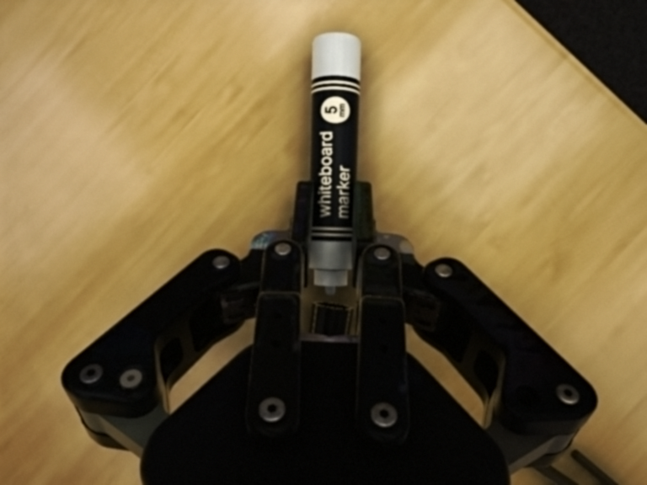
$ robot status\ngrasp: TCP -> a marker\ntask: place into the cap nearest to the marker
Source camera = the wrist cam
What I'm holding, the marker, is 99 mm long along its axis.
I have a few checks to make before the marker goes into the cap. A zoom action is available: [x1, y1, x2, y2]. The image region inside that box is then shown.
[220, 170, 420, 370]
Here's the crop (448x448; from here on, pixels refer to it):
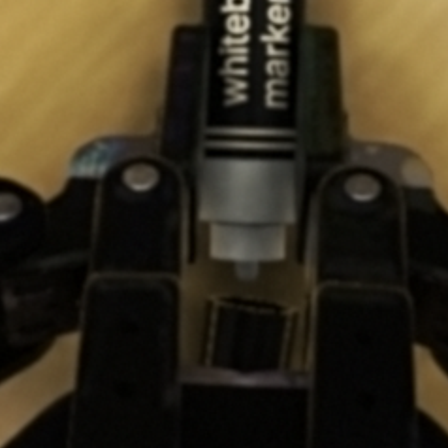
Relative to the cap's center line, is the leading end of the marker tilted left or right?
Right
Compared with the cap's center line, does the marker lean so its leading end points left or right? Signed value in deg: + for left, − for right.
-7
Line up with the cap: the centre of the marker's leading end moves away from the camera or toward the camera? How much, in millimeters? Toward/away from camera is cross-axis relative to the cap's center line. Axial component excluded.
Can't tell exactly from this view: probably between 2.0 mm toward and 9.0 mm away. I'd look again from closer, or from another side.
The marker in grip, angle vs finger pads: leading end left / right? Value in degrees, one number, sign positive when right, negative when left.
1
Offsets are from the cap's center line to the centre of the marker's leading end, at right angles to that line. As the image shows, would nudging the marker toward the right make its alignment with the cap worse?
No
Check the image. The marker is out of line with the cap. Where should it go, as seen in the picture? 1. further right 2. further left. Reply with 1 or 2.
1
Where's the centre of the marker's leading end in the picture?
(246, 281)
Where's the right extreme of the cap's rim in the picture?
(290, 309)
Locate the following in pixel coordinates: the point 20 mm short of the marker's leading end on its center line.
(249, 166)
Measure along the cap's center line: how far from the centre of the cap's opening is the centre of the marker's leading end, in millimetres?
3.9 mm
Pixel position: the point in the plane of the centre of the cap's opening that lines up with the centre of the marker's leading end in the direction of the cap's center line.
(243, 303)
